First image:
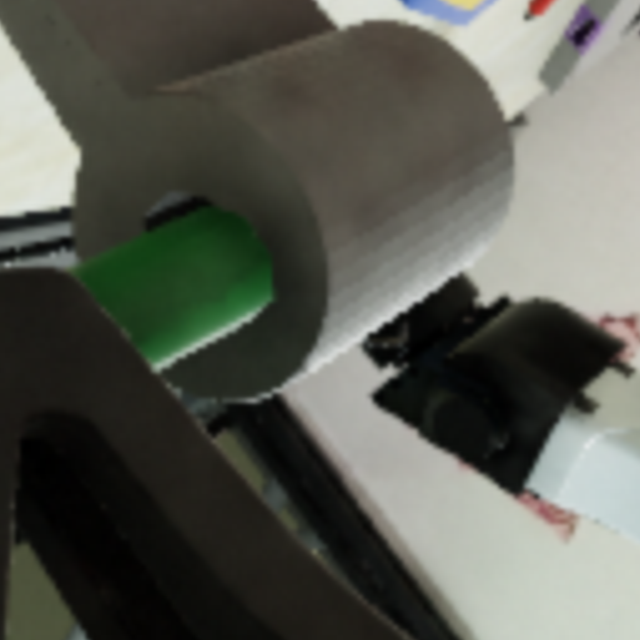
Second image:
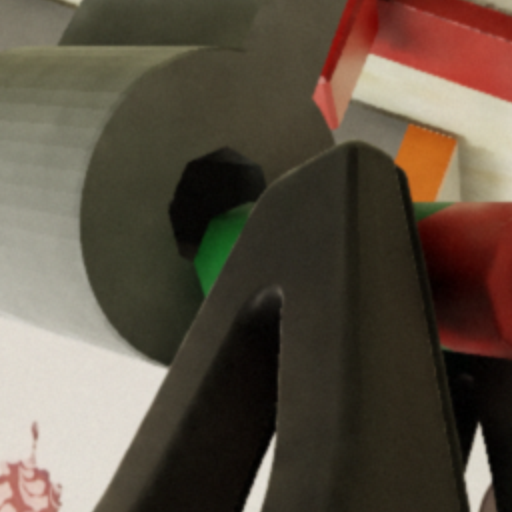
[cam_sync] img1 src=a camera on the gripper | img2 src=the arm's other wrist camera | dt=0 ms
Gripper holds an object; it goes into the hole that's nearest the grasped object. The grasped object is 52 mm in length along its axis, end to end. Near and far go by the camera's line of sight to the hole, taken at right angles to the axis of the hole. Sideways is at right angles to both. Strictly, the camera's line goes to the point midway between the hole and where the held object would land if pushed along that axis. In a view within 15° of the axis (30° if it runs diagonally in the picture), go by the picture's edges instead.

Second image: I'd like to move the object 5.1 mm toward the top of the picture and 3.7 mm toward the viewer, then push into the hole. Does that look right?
Not yet. Tilt the object's back end 4° toward the bottom of the picture and 8° away from the viewer, pivoting on its leading end. Then make that move, and guide it straight in.
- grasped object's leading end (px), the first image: [233, 260]
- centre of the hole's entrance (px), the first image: [191, 252]
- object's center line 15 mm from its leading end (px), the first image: [125, 314]
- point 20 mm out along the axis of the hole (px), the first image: [61, 311]
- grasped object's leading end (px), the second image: [244, 261]
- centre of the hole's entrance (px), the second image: [221, 209]
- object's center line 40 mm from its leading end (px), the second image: [470, 277]
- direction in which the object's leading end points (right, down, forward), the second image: [-0.57, 0.09, 0.81]
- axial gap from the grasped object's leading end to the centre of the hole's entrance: 0.9 mm
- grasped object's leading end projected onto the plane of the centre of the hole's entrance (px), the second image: [239, 260]
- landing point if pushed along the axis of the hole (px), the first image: [238, 258]
